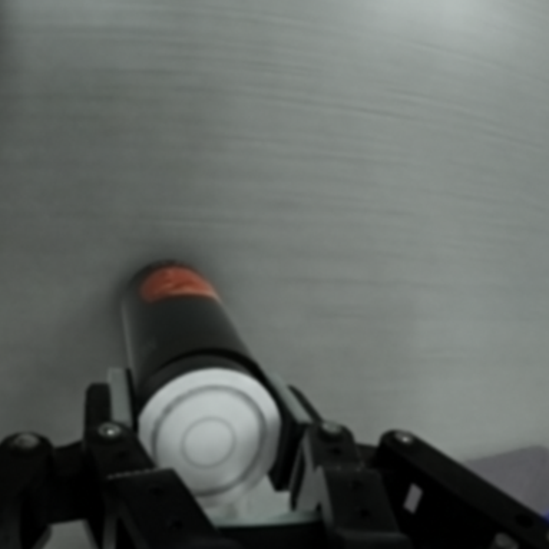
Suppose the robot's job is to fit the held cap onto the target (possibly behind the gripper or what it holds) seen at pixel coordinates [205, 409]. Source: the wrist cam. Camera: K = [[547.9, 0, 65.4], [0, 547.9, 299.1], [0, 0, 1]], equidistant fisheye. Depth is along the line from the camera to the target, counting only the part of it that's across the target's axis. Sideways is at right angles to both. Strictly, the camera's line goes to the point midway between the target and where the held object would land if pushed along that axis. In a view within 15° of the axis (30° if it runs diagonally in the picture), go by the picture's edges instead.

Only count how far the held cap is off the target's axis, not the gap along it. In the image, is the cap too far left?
Yes

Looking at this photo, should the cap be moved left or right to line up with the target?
It should be moved right.

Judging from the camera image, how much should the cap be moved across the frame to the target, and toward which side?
3.0 mm toward the right

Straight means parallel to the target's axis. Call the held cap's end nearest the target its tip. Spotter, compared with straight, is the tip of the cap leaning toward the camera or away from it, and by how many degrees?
Away from the camera, 10°

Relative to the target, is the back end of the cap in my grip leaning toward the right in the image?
Yes

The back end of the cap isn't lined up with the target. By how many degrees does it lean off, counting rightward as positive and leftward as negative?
+4°

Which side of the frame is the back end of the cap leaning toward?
Right
